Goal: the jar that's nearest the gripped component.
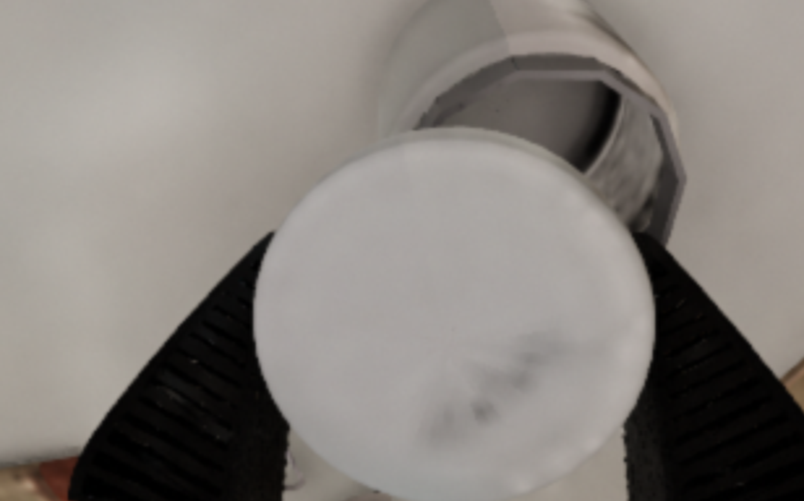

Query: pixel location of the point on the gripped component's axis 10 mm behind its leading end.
(448, 344)
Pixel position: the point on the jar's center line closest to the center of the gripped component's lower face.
(564, 287)
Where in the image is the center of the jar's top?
(538, 214)
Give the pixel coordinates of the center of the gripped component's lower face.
(451, 317)
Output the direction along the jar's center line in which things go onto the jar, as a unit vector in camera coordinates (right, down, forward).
[-0.05, -0.64, 0.77]
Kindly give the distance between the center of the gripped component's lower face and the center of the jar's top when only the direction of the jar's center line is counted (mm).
23 mm
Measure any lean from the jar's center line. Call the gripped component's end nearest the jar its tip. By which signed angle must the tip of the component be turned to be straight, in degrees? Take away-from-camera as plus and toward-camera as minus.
-17°
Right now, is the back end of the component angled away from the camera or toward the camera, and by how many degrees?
Toward the camera, 17 degrees
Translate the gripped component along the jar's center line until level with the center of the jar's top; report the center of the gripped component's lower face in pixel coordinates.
(441, 241)
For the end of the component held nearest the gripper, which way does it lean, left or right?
left
